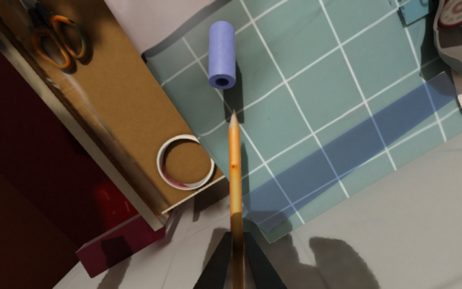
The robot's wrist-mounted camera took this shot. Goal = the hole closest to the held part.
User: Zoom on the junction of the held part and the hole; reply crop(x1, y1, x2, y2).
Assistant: crop(180, 60, 290, 170)
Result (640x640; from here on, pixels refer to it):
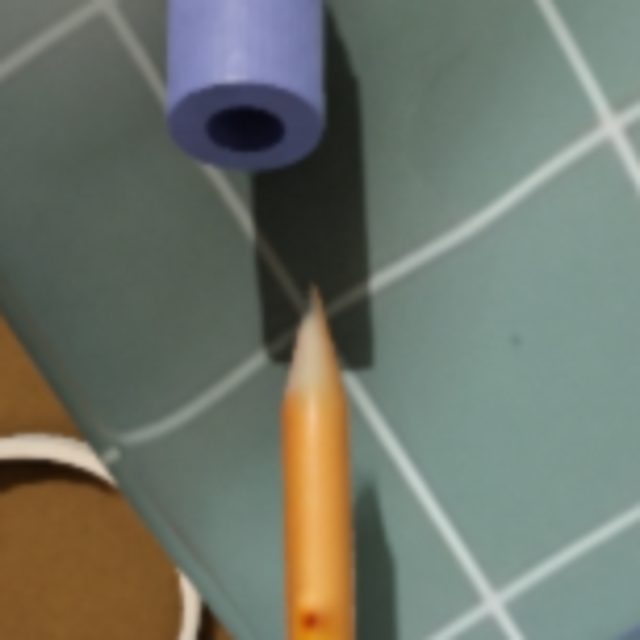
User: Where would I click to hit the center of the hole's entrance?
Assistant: (245, 130)
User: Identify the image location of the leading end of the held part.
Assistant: (312, 283)
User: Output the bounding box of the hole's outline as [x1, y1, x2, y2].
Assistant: [205, 106, 285, 152]
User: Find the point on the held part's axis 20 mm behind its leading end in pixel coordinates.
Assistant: (316, 459)
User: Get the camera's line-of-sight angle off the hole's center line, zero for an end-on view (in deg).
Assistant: 58
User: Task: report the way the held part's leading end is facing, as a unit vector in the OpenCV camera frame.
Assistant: [-0.02, -1.00, 0.08]
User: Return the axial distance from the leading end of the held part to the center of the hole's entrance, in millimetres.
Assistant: 16
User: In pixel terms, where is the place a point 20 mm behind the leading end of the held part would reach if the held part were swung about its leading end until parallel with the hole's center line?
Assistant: (313, 457)
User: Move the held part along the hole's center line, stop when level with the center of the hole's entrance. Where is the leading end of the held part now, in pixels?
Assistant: (310, 153)
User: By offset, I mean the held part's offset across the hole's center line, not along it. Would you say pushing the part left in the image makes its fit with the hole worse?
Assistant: No
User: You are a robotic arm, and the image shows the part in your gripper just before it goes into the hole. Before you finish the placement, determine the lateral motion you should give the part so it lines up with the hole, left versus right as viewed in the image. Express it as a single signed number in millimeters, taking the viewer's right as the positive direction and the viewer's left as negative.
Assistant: -7 mm
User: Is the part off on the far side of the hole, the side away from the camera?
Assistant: Yes
